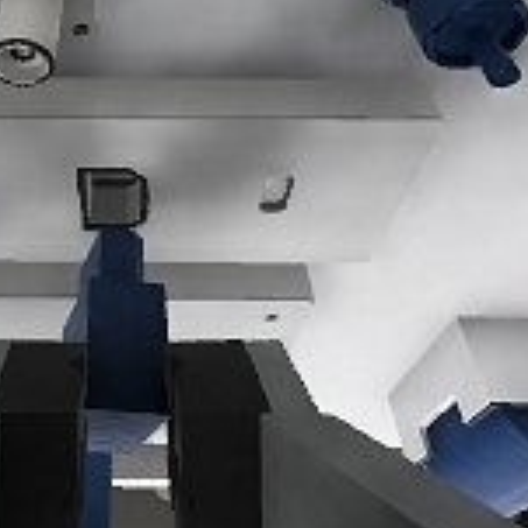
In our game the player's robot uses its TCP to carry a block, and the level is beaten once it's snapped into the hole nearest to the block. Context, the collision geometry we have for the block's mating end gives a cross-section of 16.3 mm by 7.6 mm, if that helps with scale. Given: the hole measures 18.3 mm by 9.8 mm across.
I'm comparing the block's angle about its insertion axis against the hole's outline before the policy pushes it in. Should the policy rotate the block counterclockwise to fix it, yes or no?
Yes.
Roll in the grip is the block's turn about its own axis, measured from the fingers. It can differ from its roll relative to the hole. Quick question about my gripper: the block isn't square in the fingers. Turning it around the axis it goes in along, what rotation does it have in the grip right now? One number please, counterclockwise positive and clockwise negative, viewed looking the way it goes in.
-14.3°
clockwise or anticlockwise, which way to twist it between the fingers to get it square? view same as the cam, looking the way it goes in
anticlockwise
